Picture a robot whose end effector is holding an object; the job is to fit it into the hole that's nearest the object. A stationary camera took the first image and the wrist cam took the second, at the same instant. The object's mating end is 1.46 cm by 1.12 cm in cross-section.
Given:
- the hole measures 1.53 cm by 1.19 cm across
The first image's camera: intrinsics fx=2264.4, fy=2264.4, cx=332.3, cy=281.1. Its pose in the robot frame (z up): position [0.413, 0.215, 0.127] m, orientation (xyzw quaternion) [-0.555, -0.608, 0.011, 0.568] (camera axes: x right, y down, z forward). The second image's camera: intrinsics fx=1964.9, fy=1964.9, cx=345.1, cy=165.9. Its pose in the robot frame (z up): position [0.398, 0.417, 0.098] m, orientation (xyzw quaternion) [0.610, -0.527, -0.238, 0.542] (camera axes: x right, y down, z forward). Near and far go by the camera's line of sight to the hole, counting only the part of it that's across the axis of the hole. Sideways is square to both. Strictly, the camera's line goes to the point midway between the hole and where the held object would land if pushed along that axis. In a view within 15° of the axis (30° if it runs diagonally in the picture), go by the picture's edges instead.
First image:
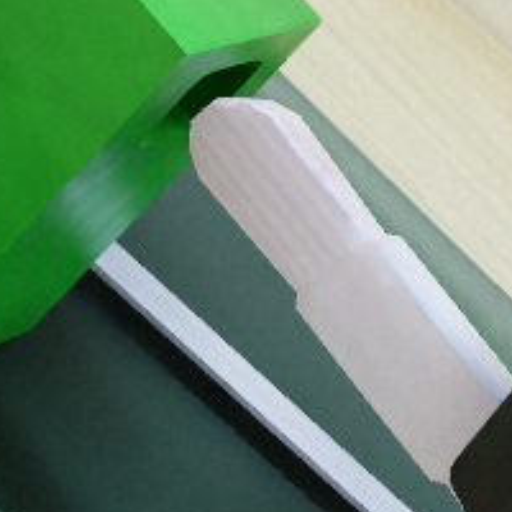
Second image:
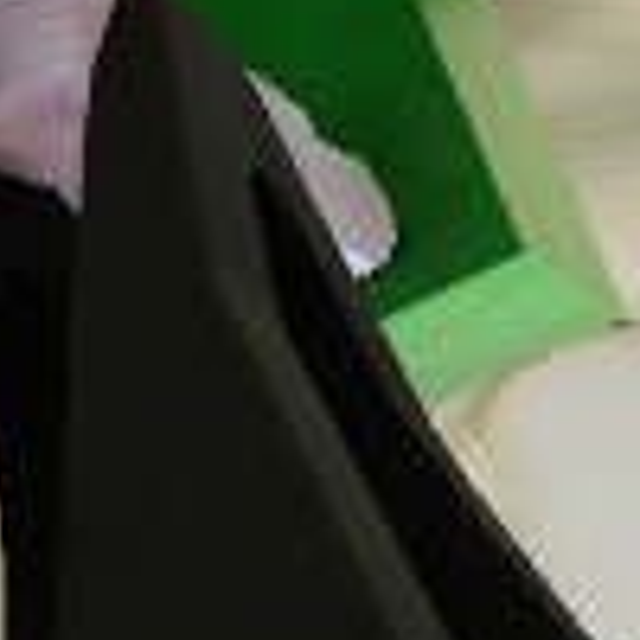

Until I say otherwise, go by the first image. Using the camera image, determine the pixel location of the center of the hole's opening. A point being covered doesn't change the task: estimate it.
(202, 103)
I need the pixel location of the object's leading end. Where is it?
(222, 110)
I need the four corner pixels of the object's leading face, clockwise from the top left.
(175, 132), (229, 86), (266, 89), (215, 134)
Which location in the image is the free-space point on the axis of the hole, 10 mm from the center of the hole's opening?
(264, 175)
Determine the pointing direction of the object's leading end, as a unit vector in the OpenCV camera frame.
[-0.61, -0.78, 0.12]
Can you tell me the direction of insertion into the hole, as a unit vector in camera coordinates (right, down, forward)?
[-0.65, -0.75, 0.13]
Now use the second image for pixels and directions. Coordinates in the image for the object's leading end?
(330, 240)
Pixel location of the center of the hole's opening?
(320, 233)
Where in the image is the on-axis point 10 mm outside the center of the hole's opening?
(282, 215)
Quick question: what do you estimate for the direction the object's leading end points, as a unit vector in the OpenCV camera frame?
[0.35, 0.24, 0.91]
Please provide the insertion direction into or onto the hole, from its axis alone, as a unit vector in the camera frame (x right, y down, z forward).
[0.34, 0.20, 0.92]
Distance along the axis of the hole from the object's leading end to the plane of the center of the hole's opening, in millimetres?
2.4 mm
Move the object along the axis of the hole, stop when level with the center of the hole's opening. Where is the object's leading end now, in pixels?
(339, 244)
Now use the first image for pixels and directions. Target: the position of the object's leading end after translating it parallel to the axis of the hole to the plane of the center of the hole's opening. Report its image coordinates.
(207, 93)
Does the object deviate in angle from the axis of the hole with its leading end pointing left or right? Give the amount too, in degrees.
right, 2.6 degrees
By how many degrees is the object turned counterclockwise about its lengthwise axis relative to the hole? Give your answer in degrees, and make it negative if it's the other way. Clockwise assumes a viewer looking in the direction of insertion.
-12.7
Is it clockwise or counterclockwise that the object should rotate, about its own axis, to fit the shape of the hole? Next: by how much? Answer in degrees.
counterclockwise, 12.7 degrees
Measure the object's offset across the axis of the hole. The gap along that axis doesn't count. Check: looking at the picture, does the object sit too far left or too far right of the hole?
Too far right
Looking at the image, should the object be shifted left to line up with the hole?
Yes
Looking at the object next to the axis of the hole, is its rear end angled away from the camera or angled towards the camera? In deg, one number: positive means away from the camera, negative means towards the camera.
0.6
